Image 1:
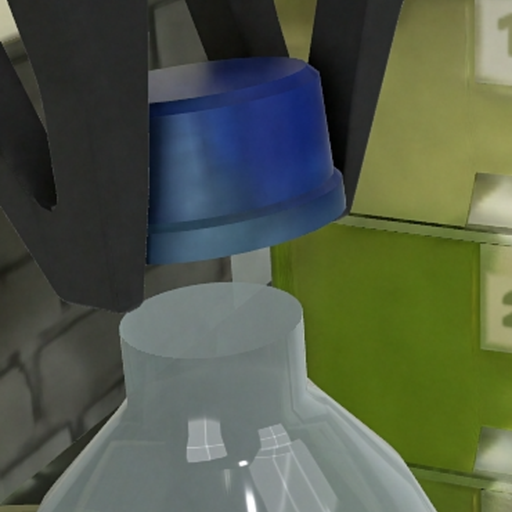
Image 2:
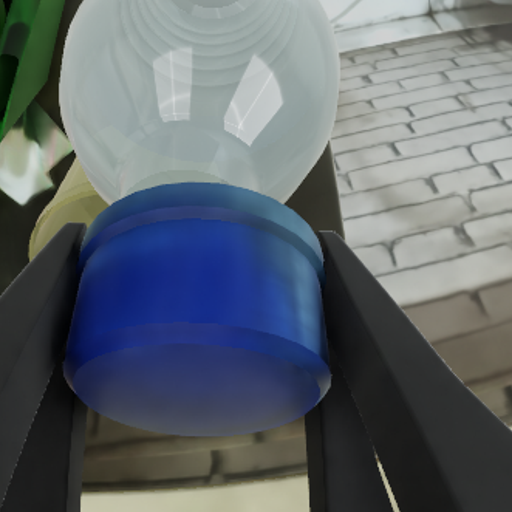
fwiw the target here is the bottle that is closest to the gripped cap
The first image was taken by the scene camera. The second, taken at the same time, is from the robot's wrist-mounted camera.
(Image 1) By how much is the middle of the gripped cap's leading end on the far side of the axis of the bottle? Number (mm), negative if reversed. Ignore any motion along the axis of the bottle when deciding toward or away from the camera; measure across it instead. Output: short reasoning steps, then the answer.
Image 1: leading end at [217, 222], bottle at [212, 318]
Image 2: leading end at [201, 271], bottle at [185, 229]
Let g be the gap along the axis, d the offset away from image 1's camera, and s the offset to the right in image 1
s ≈ 1.8 mm
In image 1 it looks 12.8 mm out along the axis: 0.91 g + 0.41 d = 12.8
In image 2 it looks 2.9 mm across the axis (right is positive): -0.59 d - 0.81 s = 2.9
Solving: g = 17.4 mm, d = -7.4 mm
=> -7.4

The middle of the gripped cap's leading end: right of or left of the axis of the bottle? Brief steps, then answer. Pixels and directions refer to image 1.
Leading end at [217, 222], bottle at [212, 318]
Gap along the axis ≈ 17.4 mm
Pushed straight on, it lands at [226, 338]
Its miss has a component of 12.7 px right
Scale that way ≈ 7.19 px/mm
Offset = 12.7 / 7.19 = 1.8 mm
=> Right

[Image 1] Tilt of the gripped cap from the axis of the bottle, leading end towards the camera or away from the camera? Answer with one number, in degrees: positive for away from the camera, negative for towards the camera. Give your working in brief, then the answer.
If it were straight, the gripped cap would be seen about 69° from end-on
It's seen about 76° from end-on
Its tail end leans 76 - 69 = 7° away from the camera, so its leading end points towards the camera
=> -7

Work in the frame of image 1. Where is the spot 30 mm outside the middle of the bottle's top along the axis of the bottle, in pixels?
[195, 120]

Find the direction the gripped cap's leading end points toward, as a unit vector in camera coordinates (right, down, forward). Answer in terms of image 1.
[0.11, 0.97, 0.23]

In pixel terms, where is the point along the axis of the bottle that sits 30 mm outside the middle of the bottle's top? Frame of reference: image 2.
[174, 369]

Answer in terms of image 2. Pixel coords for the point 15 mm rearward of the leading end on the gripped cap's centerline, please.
[197, 365]

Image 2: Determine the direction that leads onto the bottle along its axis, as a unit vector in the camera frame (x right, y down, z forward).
[-0.02, -0.65, 0.76]

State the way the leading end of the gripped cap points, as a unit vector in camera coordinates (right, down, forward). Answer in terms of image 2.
[-0.01, -0.75, 0.66]

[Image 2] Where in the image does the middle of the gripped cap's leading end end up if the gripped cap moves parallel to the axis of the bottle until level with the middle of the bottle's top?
[204, 200]
